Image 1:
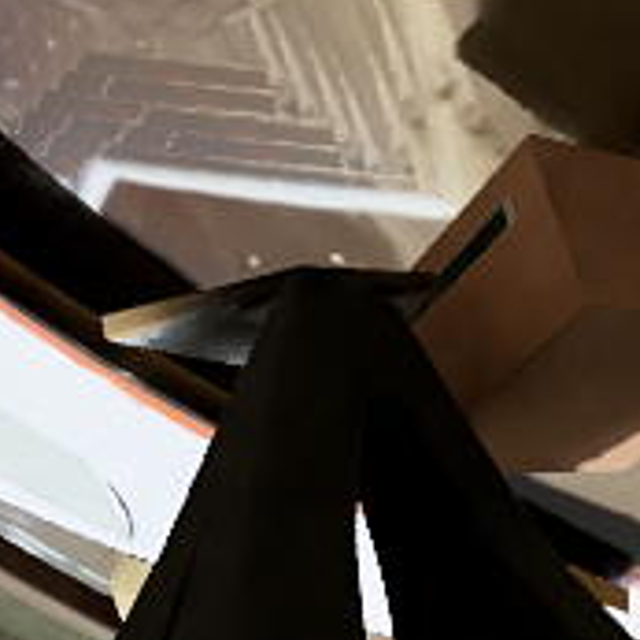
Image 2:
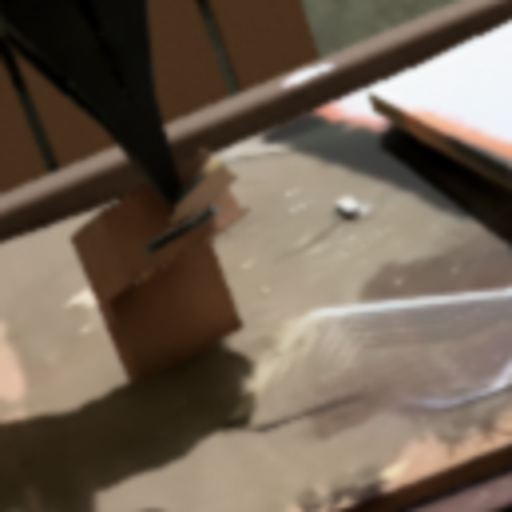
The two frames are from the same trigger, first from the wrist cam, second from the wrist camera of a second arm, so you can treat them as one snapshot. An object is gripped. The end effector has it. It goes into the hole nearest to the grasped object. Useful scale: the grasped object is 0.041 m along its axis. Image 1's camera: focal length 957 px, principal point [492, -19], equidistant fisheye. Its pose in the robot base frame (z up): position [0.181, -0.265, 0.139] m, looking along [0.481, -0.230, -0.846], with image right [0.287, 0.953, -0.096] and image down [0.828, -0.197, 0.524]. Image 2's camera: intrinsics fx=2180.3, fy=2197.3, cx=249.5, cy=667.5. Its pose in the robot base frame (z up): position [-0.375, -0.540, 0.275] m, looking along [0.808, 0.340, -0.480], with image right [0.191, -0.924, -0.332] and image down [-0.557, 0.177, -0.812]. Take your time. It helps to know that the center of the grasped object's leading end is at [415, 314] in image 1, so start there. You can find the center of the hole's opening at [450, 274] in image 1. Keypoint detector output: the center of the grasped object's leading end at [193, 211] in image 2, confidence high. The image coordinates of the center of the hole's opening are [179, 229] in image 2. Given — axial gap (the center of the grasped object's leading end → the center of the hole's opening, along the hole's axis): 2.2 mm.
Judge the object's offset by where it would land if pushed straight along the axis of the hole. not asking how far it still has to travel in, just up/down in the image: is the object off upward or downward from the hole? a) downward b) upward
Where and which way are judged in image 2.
b
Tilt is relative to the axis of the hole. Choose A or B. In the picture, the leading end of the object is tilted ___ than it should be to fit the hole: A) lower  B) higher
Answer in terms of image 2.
A
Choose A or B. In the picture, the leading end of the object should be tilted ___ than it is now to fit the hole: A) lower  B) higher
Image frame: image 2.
B
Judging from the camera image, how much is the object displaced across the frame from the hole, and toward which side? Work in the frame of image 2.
4 mm toward the right
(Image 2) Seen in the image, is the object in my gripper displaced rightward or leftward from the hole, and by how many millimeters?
Rightward, 4 mm
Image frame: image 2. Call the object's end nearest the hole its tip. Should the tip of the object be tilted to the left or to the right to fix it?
The tip should be tilted to the left.
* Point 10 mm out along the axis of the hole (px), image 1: [382, 263]
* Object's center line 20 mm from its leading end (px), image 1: [276, 325]
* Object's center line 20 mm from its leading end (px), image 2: [205, 187]
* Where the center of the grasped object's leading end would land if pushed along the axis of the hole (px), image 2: [191, 213]
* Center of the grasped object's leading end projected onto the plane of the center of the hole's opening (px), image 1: [430, 316]
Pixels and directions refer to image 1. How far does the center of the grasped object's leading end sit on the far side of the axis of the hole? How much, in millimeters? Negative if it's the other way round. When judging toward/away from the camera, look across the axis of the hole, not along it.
+3
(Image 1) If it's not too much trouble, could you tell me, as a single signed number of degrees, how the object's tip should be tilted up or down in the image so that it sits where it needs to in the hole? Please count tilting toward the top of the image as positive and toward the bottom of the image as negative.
-10.2°
